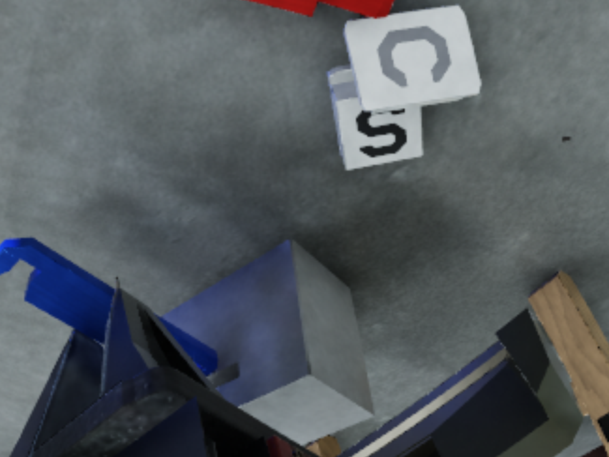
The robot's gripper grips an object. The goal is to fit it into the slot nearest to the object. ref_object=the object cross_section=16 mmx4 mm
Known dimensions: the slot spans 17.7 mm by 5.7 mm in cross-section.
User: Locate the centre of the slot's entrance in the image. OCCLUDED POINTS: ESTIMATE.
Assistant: (217, 379)
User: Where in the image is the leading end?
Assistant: (205, 372)
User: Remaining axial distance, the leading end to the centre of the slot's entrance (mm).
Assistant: 2.6 mm
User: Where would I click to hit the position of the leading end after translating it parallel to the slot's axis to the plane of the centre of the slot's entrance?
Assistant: (210, 375)
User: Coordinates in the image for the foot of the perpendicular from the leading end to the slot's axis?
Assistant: (211, 376)
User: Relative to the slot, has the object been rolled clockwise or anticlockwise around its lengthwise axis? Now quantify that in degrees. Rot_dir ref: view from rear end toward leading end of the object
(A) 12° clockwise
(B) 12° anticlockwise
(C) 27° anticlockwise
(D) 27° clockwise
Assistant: B
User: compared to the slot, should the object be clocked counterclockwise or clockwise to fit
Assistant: clockwise
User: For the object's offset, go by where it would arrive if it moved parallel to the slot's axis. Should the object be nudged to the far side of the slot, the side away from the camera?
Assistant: No
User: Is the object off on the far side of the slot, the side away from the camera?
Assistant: Yes
